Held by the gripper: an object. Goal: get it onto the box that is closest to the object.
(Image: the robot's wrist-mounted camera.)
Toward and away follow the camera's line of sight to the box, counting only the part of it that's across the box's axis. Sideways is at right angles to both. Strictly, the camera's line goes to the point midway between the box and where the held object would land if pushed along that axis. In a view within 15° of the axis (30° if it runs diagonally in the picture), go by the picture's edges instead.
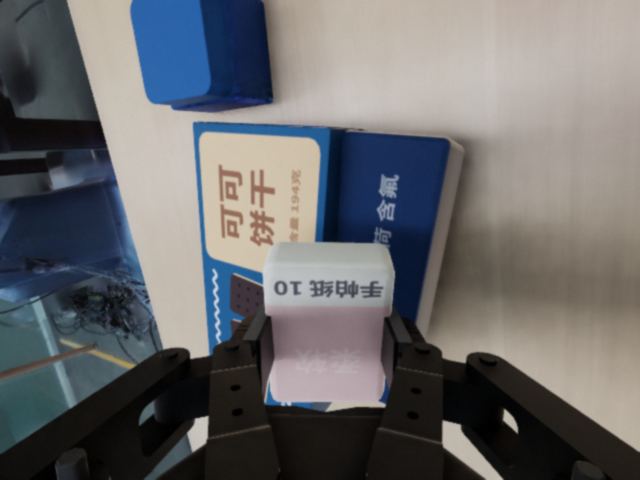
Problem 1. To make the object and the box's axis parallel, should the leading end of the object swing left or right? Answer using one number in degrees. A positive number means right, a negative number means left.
26
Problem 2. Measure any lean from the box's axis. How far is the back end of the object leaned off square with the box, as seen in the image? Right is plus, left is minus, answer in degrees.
26°
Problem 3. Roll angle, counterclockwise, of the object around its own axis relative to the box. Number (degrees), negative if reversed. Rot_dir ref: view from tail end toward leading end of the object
0
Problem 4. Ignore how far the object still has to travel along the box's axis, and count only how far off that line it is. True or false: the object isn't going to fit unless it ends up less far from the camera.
True
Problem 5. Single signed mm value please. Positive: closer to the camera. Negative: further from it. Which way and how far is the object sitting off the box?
-7
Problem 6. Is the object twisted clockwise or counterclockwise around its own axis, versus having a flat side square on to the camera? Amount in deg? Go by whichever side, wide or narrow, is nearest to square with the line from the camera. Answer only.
1° clockwise
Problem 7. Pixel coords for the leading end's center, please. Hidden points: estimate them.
[328, 310]
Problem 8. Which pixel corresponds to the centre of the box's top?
[377, 283]
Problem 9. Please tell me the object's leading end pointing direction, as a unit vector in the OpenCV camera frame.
[0.02, -0.42, 0.91]
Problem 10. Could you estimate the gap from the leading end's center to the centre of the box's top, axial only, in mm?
40
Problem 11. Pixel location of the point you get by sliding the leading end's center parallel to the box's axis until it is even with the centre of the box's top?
[360, 280]
